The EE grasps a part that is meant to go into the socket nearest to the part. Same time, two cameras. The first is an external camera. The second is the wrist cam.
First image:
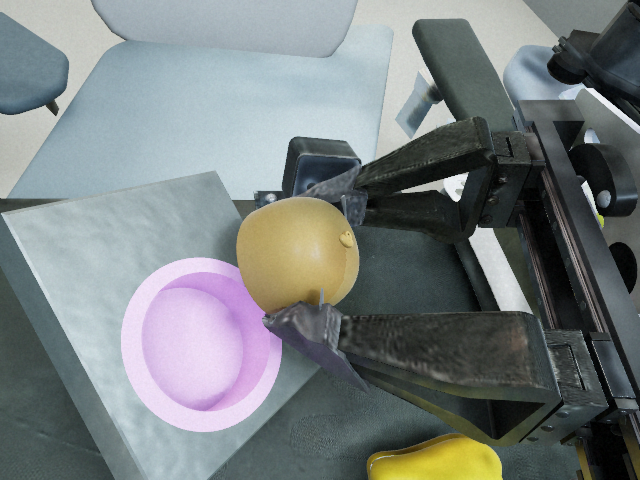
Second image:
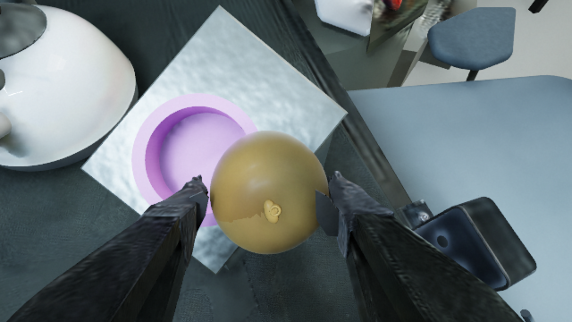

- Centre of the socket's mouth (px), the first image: (213, 335)
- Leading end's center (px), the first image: (278, 262)
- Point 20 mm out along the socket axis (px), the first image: (244, 321)
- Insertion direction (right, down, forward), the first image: [-0.68, 0.38, 0.63]
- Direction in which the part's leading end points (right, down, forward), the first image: [-0.81, 0.28, 0.52]
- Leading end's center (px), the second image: (270, 185)
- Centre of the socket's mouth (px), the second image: (200, 160)
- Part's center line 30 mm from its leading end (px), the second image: (271, 209)
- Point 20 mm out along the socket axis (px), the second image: (190, 159)
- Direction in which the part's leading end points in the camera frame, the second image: [-0.07, -0.19, 0.98]
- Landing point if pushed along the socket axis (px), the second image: (269, 182)
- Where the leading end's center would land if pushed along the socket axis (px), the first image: (257, 274)
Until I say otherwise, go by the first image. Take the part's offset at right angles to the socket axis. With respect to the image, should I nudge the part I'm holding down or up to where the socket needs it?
down
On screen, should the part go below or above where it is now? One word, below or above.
below
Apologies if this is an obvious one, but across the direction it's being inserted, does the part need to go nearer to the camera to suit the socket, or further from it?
nearer
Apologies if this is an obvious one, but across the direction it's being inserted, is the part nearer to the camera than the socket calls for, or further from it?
further
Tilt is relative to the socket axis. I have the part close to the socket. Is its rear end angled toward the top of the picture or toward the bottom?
Bottom
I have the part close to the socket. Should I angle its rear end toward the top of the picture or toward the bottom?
Top
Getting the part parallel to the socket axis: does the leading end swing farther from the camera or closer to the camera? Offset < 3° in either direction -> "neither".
Farther
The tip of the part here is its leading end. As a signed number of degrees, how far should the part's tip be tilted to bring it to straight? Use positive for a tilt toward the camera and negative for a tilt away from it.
-8°
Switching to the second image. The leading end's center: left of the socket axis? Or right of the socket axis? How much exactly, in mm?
Right, 32 mm
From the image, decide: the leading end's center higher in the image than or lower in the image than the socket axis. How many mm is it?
Lower, 11 mm
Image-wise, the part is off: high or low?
Low
